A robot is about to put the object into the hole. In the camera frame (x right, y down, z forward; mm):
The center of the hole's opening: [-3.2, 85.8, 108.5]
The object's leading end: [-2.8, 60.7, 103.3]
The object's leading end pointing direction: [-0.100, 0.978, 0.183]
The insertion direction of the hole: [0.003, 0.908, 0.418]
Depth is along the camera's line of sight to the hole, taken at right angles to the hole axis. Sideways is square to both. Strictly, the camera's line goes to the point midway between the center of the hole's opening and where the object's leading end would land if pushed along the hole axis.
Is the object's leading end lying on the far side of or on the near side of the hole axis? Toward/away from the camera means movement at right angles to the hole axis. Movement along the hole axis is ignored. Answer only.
Far side
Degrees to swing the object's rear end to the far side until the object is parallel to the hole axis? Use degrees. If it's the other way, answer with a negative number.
-14
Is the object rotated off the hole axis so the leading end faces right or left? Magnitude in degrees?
7° left
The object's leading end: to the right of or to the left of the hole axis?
Right
